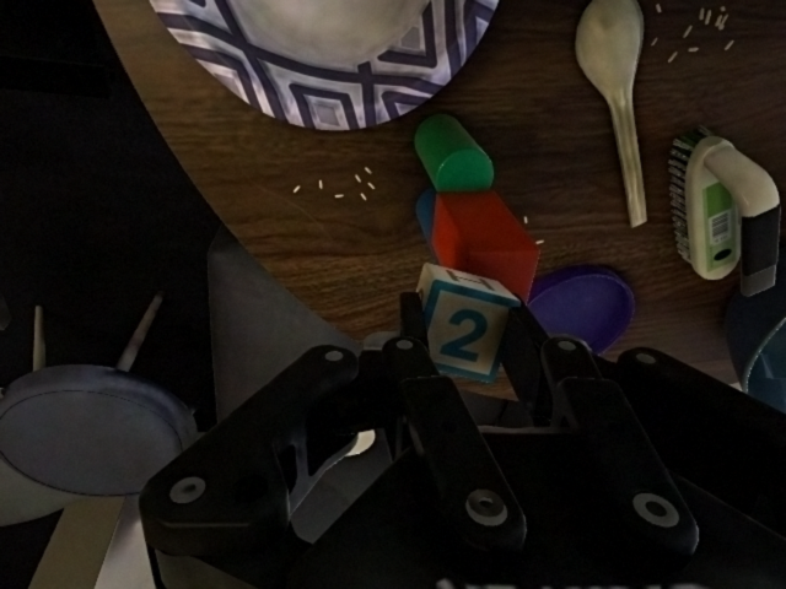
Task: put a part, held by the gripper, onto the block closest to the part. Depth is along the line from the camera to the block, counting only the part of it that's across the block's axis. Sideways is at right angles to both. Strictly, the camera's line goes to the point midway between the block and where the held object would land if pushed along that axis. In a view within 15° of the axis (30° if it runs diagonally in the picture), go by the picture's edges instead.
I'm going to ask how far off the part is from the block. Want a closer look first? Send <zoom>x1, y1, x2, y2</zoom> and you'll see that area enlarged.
<zoom>310, 170, 630, 490</zoom>
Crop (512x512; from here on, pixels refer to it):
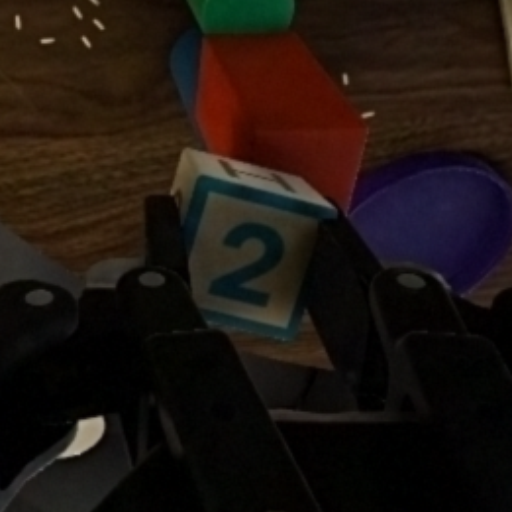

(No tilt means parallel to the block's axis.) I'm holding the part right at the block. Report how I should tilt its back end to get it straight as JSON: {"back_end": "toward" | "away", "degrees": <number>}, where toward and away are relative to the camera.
{"back_end": "away", "degrees": 21.7}

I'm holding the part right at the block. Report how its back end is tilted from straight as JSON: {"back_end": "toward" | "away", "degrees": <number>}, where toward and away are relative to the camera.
{"back_end": "toward", "degrees": 21.7}

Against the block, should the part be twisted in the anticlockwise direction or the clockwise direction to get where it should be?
anticlockwise

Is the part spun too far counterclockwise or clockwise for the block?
Clockwise

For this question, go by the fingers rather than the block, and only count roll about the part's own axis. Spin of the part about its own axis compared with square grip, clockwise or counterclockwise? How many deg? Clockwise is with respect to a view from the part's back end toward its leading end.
clockwise, 13.4°

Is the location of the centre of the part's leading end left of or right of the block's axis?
left

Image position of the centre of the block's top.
[303, 180]

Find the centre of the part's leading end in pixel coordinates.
[225, 220]

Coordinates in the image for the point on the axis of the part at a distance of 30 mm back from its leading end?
[247, 261]

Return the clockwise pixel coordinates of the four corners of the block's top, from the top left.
[254, 131], [371, 127], [346, 224], [239, 229]

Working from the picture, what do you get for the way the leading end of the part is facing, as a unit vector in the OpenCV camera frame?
[-0.04, -0.25, 0.97]

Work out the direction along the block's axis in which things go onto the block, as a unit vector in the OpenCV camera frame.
[-0.14, -0.58, 0.80]

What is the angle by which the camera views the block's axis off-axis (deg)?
40.2°

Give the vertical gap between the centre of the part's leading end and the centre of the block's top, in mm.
8 mm

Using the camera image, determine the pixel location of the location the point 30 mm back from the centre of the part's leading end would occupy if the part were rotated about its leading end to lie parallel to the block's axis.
[258, 305]

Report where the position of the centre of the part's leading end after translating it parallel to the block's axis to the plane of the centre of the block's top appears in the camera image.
[217, 201]

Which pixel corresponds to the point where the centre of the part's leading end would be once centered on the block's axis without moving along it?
[313, 198]

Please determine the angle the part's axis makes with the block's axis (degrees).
22.1°
